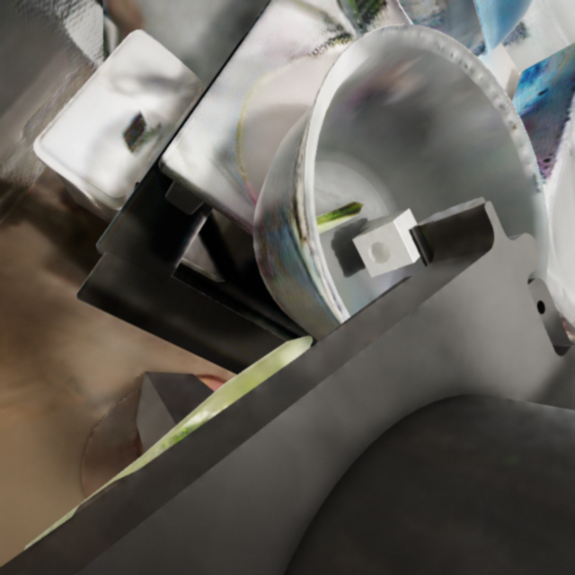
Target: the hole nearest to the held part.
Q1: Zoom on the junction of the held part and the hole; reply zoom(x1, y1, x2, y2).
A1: zoom(230, 150, 460, 380)
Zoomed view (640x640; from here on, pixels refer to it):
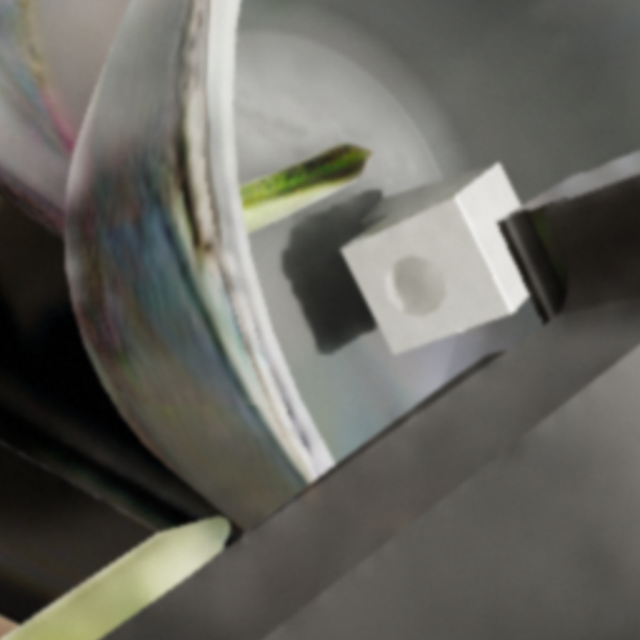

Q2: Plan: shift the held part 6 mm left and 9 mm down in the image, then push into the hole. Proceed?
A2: Not yet. That move goes the wrong way. Swing the held part's back end 4° right, pivoting on its leading end. Shift the held part 6 mm left and 9 mm up in the image. Then push it straight in.

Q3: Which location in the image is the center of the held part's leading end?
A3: (222, 524)

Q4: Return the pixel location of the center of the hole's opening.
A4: (414, 286)

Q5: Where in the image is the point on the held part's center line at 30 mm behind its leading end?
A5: (125, 609)

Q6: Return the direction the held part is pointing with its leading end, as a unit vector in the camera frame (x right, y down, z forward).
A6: [0.62, -0.40, 0.68]

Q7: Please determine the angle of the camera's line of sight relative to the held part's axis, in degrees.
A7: 49°

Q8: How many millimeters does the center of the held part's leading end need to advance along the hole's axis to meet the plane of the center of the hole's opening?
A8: 118 mm
